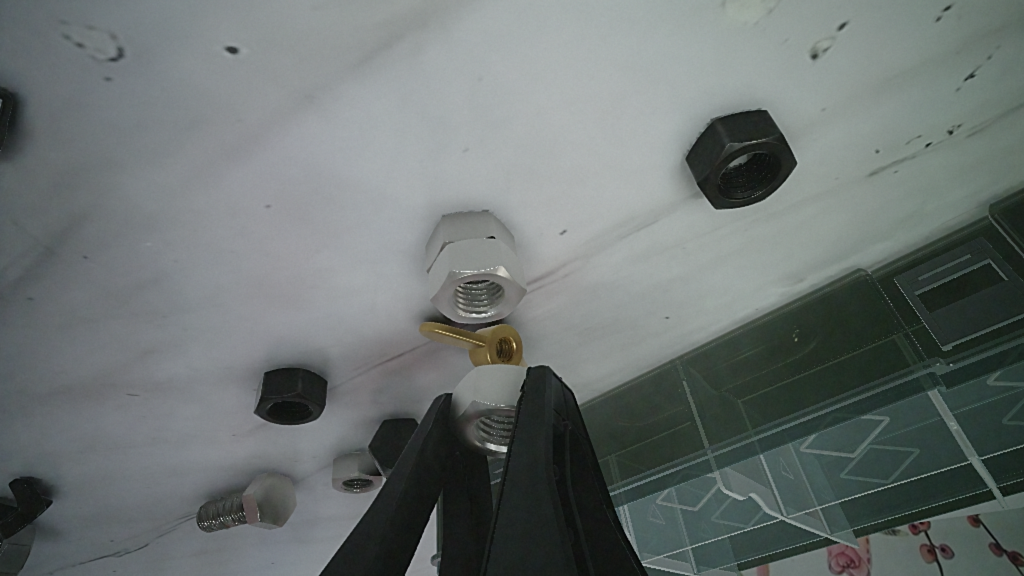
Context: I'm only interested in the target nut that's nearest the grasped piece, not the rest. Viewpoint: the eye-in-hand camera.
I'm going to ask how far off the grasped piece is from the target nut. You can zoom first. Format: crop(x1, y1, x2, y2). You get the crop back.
crop(410, 230, 660, 480)
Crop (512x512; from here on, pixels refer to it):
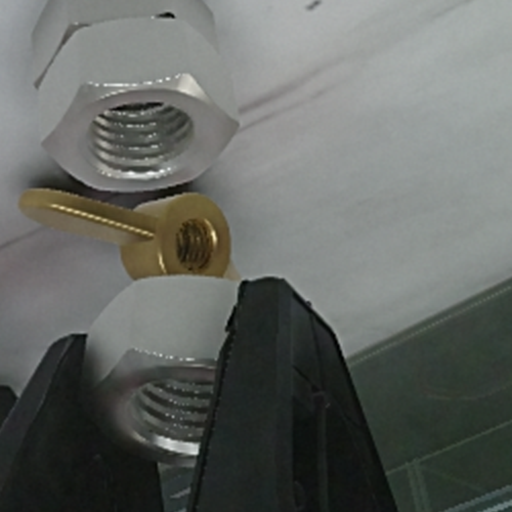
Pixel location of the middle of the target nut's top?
(143, 142)
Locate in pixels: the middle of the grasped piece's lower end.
(197, 331)
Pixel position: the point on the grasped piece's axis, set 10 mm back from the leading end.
(191, 403)
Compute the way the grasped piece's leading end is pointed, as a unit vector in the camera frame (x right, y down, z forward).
[0.06, -0.71, 0.70]
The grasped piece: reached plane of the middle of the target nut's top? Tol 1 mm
no
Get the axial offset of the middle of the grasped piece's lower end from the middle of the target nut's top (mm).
26.6 mm
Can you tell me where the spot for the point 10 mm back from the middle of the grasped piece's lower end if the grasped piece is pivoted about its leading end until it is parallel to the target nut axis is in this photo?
(207, 408)
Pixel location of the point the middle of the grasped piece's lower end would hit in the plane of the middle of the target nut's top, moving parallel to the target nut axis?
(173, 156)
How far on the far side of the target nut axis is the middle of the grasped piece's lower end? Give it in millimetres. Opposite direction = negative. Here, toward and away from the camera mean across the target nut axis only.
4.0
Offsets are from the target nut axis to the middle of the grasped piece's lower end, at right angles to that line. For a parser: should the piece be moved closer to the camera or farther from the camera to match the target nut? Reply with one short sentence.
It should be moved closer to the camera.
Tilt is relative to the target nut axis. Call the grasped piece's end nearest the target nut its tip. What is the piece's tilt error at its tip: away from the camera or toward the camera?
The tip is off by 7° away from the camera.
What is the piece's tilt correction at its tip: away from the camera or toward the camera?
The tip needs 7° toward the camera.
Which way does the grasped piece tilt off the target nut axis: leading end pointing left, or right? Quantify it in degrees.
right, 11°
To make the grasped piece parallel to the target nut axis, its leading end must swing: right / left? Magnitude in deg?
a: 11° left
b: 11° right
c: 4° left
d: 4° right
a
